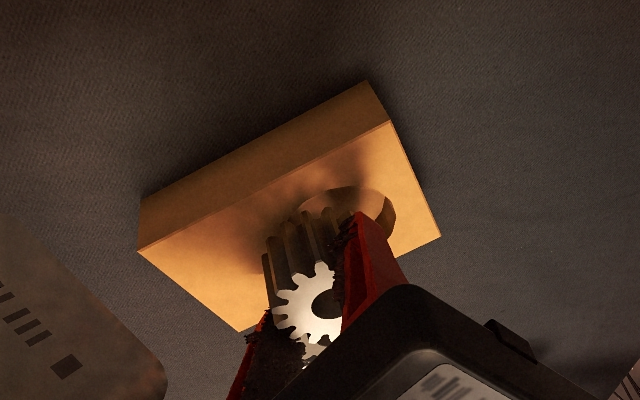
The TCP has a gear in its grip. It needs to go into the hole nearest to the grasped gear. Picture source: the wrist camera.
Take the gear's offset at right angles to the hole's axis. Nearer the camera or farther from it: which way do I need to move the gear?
Nearer the camera.
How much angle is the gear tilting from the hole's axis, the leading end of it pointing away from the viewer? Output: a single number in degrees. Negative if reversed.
4.9
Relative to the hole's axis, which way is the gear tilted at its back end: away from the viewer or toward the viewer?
toward
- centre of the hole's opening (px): (340, 230)
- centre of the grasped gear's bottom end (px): (318, 251)
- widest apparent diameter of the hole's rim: 116 px
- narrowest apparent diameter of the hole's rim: 77 px
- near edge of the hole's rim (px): (328, 189)
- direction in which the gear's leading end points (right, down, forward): [-0.21, -0.59, 0.78]
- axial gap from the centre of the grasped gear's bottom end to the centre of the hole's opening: 4.4 mm
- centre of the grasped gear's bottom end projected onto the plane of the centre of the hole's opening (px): (315, 242)
